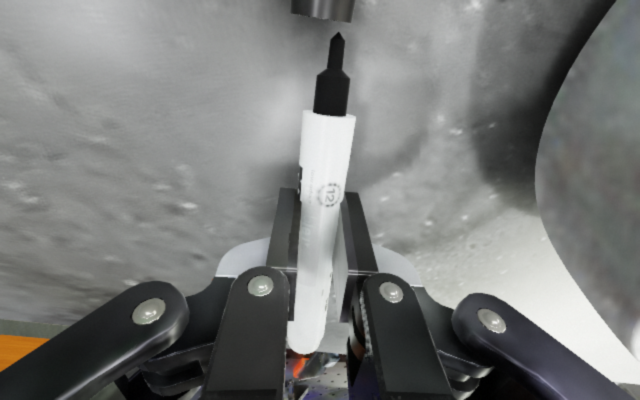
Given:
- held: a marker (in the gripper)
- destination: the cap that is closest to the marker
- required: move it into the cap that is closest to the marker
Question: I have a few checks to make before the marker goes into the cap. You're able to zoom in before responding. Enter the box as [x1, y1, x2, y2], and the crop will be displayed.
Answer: [270, 0, 440, 170]
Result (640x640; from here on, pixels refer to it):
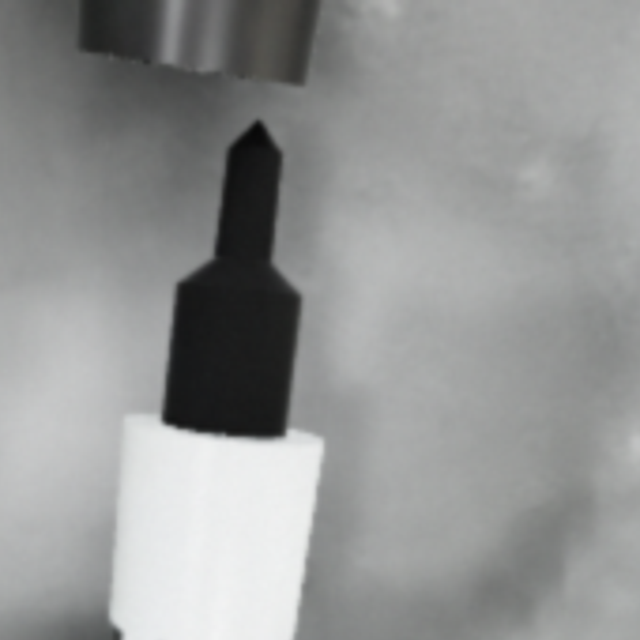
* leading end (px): [259, 118]
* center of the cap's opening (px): [192, 69]
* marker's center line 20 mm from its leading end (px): [225, 415]
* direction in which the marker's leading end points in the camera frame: [0.10, -0.91, -0.41]
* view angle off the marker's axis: 81.4°
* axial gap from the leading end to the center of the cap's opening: 2.2 mm
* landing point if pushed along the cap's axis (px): [264, 80]
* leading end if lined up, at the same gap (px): [188, 107]

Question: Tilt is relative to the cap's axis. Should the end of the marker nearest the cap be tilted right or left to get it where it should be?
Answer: right

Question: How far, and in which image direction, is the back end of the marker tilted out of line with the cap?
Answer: 1.7° to the right

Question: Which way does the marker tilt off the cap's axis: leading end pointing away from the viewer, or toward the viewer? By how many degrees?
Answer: 9.7° away

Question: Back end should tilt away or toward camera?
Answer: away
